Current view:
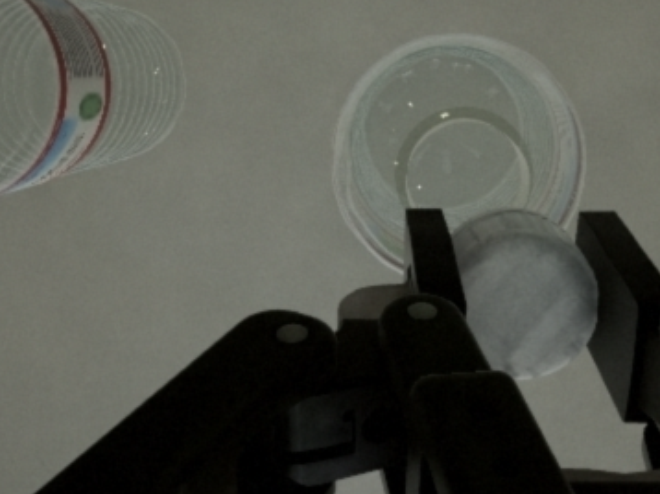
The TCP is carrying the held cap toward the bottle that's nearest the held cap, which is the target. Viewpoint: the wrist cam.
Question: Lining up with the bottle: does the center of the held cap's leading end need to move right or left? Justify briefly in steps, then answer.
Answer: Leading end at (507, 279), bottle at (464, 175)
Gap along the axis ≈ 22.9 mm
Pushed straight on, it lands at (497, 255)
Its miss has a component of 34.1 px right
Scale that way ≈ 4.7 px/mm
Offset = 34.1 / 4.7 = 7.3 mm
So: Left
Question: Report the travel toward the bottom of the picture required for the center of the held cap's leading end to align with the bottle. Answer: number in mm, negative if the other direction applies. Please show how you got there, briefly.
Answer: Leading end at (507, 279), bottle at (464, 175)
Gap along the axis ≈ 22.9 mm
Pushed straight on, it lands at (497, 255)
Its miss has a component of 79.8 px toward the bottom of the picture
Scale that way ≈ 4.64 px/mm
Offset = 79.8 / 4.64 = 17.2 mm
So: -17.2
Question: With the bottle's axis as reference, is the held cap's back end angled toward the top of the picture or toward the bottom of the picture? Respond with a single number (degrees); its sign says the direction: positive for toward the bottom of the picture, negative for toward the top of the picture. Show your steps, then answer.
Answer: Leading end at (507, 279)
10 mm back along its center line: (517, 299)
If it were straight, that would be at (513, 291)
The difference has a component of 7.4 px toward the bottom of the picture
At about 5.53 px/mm, that's 7.4 / 5.53 = 1.3 mm
Its back end leans asin(1.3 / 10) = 7° that way, so its leading end points toward the top of the picture
So: 7
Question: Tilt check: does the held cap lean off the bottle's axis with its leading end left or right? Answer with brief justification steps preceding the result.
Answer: Leading end at (507, 279)
10 mm back along its center line: (517, 299)
If it were straight, that would be at (513, 291)
The difference has a component of 4.3 px right
At about 5.66 px/mm, that's 4.3 / 5.66 = 0.8 mm
Its back end leans asin(0.8 / 10) = 5° that way, so its leading end points left
So: Left
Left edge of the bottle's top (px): (394, 175)
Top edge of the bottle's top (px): (464, 105)
